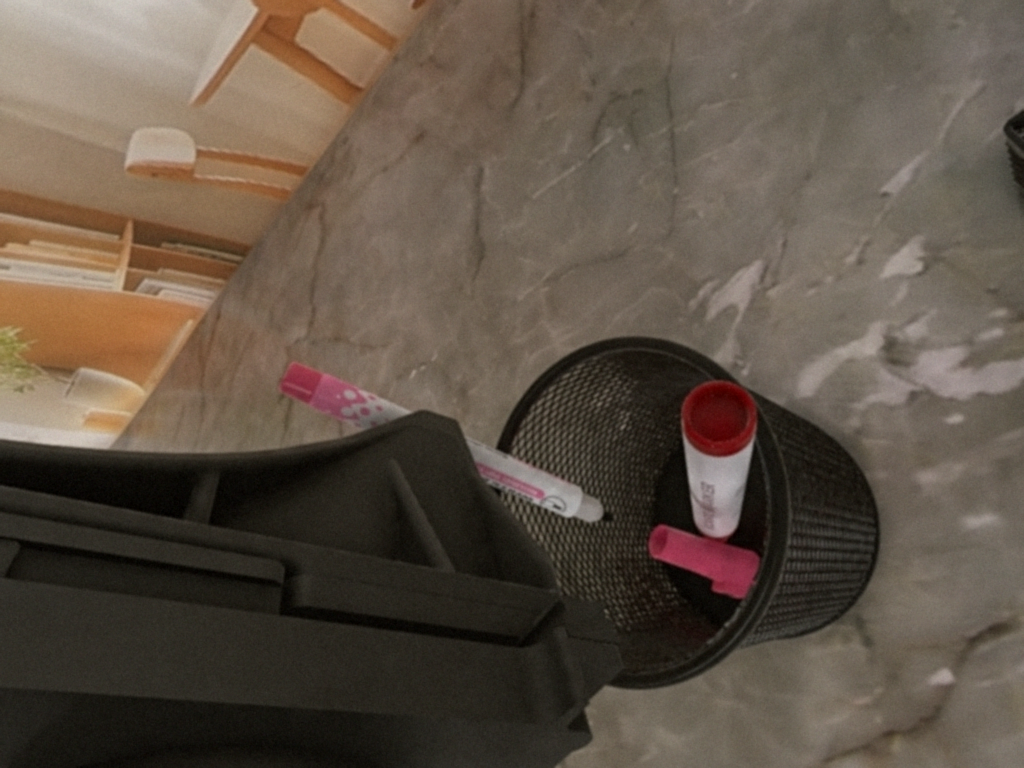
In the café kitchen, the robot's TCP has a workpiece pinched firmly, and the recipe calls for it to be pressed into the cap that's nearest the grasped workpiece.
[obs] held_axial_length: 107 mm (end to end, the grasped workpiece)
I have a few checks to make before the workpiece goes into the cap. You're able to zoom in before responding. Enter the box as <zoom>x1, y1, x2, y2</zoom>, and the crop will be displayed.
<zoom>500, 450, 680, 630</zoom>
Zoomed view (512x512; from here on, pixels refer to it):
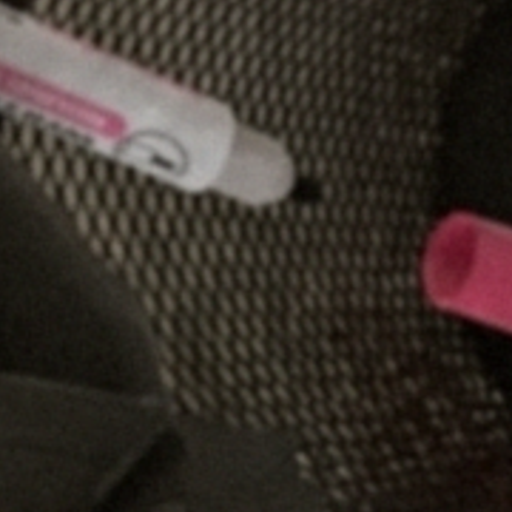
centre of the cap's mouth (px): x=449, y=258
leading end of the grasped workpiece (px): x=323, y=199
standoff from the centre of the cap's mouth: 17.4 mm
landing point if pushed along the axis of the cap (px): x=455, y=244
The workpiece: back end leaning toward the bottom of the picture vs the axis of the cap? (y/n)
no
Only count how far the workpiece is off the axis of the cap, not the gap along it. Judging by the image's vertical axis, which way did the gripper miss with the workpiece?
Up
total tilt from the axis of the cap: 4 degrees
